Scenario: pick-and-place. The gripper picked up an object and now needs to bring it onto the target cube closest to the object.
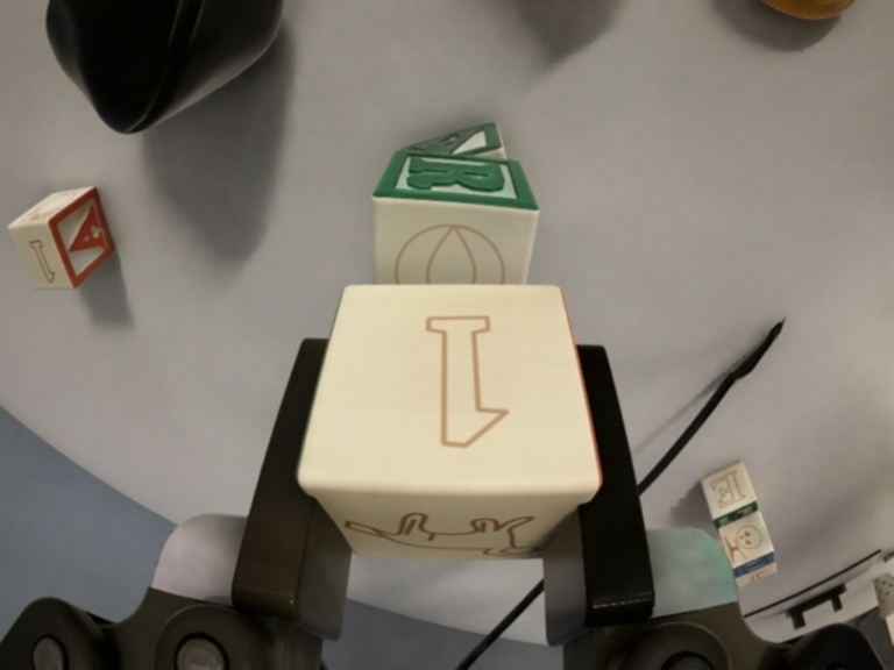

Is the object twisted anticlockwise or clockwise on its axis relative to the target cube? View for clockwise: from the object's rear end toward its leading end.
anticlockwise
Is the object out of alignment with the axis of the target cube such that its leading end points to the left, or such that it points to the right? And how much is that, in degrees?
left, 1 degree
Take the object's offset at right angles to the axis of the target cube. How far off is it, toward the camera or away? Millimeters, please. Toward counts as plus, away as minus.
-3.2 mm
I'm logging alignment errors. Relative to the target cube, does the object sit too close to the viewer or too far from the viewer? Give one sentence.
It sits too far from the viewer.
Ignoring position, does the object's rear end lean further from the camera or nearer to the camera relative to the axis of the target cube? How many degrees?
further, 8 degrees
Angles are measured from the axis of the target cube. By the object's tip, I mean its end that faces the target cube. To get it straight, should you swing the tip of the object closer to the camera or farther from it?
farther
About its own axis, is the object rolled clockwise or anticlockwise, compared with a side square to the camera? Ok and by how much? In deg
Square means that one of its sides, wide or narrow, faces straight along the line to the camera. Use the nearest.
anticlockwise, 2 degrees
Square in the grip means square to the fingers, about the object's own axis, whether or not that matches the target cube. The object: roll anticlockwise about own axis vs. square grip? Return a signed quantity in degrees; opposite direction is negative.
1
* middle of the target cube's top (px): [449, 275]
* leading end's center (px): [453, 350]
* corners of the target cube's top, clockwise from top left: [369, 194], [542, 208], [514, 343], [373, 332]
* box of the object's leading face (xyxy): [341, 281, 563, 401]
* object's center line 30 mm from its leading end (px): [448, 534]
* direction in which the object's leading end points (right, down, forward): [0.03, -0.74, 0.68]
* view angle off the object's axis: 49 degrees
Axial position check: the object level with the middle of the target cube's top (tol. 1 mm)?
no
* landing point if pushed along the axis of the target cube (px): [455, 290]
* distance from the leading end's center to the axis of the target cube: 3.4 mm
